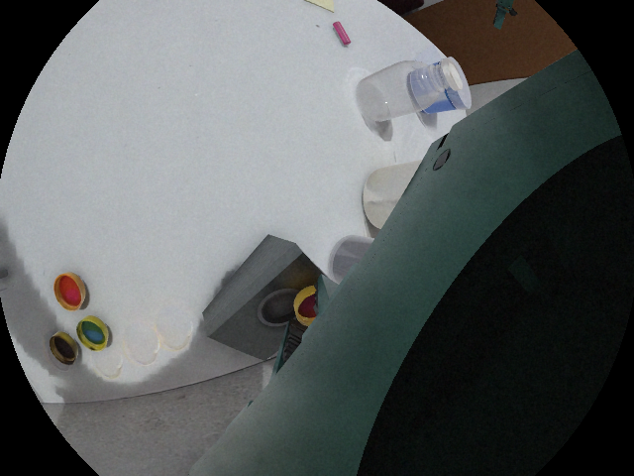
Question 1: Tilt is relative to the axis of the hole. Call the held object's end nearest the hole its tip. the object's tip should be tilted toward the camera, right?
yes
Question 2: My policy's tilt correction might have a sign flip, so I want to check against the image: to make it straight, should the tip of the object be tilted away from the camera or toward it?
The tip should be tilted toward the camera.
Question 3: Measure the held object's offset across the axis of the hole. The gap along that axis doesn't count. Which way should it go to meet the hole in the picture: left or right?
Left
